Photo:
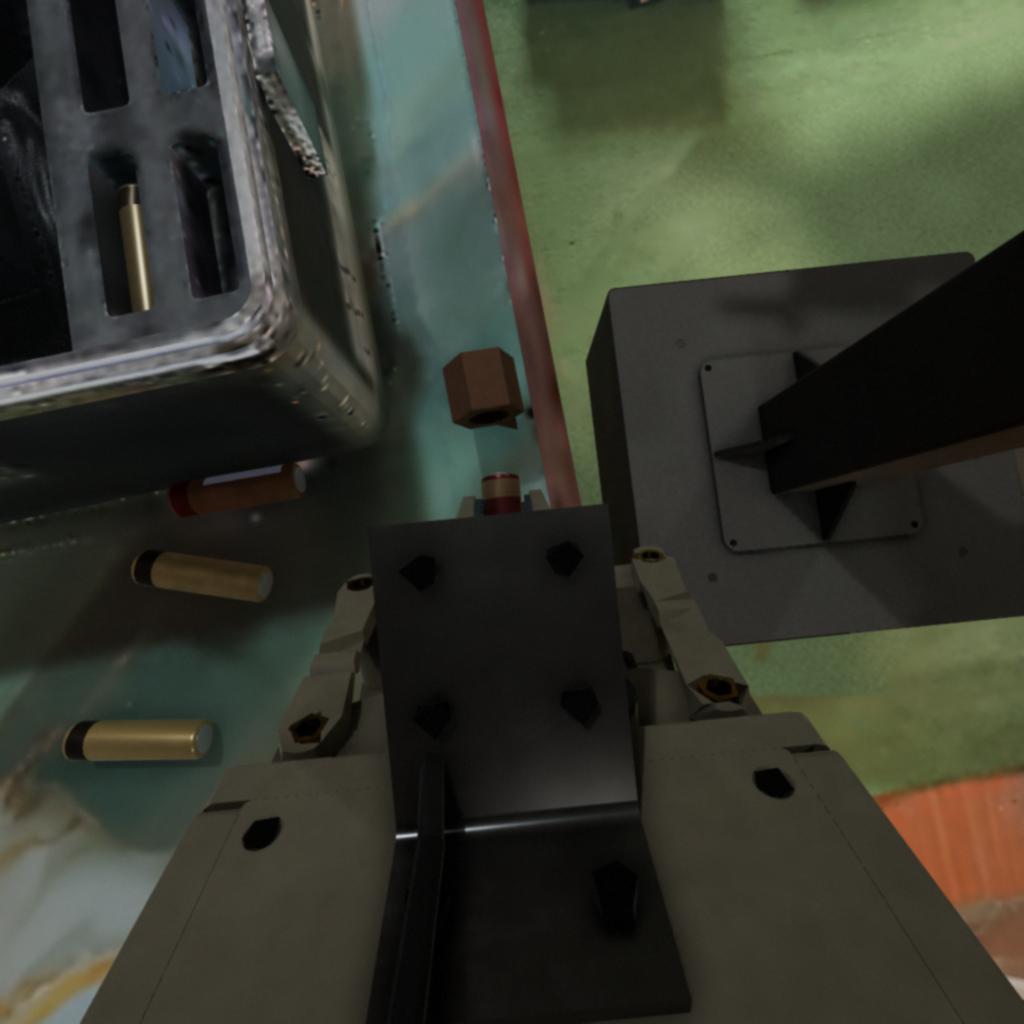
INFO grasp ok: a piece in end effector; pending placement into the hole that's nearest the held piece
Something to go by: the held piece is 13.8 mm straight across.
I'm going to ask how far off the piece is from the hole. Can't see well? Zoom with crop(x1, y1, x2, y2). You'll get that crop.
crop(380, 390, 560, 570)
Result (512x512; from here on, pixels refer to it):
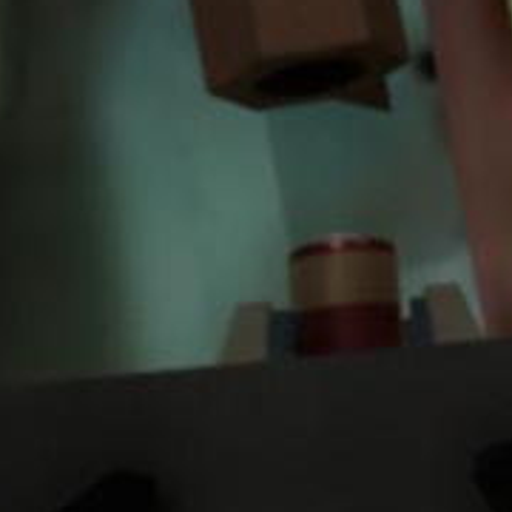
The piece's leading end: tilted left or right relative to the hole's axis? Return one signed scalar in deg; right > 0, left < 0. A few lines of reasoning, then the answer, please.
Leading end at (339, 236)
10 mm back along its center line: (347, 313)
If it were straight, that would be at (355, 312)
The difference has a component of 8.1 px left
At about 7.89 px/mm, that's 8.1 / 7.89 = 1.0 mm
Its tail end leans asin(1.0 / 10) = 6° that way, so its leading end points right
So: 6
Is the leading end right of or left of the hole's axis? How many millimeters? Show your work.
Leading end at (339, 236), hole at (310, 78)
Gap along the axis ≈ 20.0 mm
Pushed straight in, it lands at (309, 86)
Its miss has a component of 1.9 px left
Scale that way ≈ 7.83 px/mm
Offset = 1.9 / 7.83 = 0.2 mm
So: Left, 0.2 mm
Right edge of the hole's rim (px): (368, 67)
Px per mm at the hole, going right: 7.9
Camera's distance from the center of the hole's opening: 19.4 cm
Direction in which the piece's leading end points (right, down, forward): [-0.09, -0.99, 0.09]
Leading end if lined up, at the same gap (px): (340, 231)
